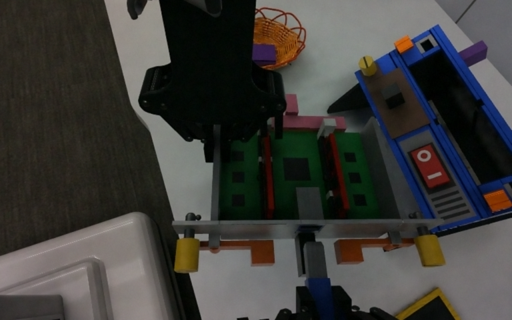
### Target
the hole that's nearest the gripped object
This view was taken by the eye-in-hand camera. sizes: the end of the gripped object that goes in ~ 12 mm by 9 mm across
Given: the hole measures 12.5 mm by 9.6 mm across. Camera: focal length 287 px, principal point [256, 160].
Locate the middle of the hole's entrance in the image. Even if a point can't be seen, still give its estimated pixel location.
[310, 228]
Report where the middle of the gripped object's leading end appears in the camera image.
[312, 242]
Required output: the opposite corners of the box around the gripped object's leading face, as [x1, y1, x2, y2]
[303, 241, 322, 244]
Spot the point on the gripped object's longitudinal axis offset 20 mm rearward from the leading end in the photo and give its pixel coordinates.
[316, 274]
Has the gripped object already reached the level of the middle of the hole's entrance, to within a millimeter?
no
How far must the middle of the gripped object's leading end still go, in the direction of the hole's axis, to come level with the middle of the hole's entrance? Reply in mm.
9.4 mm
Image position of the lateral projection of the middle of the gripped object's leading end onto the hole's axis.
[312, 242]
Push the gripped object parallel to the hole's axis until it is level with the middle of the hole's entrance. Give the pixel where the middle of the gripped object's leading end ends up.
[311, 228]
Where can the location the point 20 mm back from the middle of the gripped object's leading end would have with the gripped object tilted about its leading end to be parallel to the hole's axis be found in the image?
[316, 274]
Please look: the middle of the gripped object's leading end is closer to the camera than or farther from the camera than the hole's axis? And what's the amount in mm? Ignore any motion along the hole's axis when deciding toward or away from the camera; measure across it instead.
Unclear from this view: probably between 1.0 mm closer and 10.0 mm farther. I'd look again from closer, or from another side.
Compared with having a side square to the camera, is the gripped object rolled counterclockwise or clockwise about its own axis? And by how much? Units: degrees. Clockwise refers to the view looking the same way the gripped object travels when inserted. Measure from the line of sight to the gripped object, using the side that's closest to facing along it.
14 deg clockwise
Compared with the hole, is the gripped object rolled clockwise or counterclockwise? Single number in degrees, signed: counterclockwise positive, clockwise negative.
2
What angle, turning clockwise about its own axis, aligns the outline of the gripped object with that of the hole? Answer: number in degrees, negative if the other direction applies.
2
